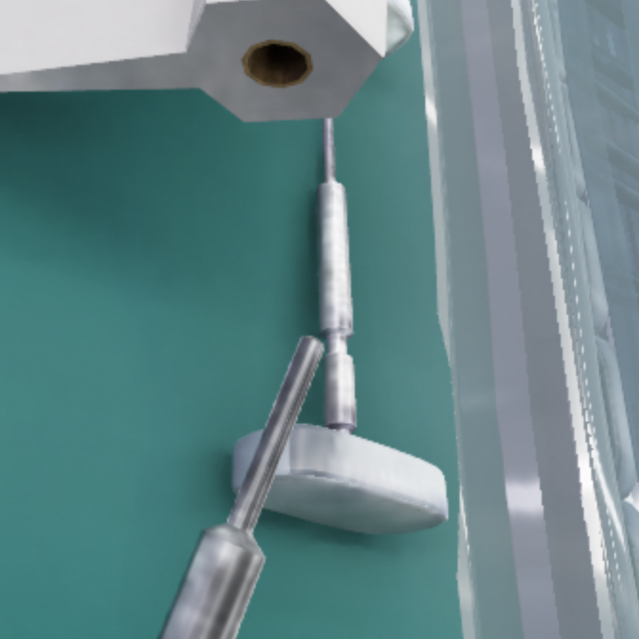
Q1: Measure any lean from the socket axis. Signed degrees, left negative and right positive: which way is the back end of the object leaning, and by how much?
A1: -16.7°

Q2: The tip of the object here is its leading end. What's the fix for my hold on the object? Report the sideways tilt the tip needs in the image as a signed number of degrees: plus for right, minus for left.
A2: -16.7°

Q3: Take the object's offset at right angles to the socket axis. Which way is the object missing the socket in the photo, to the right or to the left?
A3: It's missing it to the right.

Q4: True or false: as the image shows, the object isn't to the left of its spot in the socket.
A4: True

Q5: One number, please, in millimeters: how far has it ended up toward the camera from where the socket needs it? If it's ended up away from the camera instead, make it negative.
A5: +2 mm

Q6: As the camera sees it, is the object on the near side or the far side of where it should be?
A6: the near side

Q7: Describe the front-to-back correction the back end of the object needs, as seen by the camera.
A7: Leaning toward the camera

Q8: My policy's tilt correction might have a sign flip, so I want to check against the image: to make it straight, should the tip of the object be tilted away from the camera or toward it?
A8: The tip should be tilted away from the camera.

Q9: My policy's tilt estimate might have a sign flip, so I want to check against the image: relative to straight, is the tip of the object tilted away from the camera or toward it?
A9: The tip is tilted toward the camera.
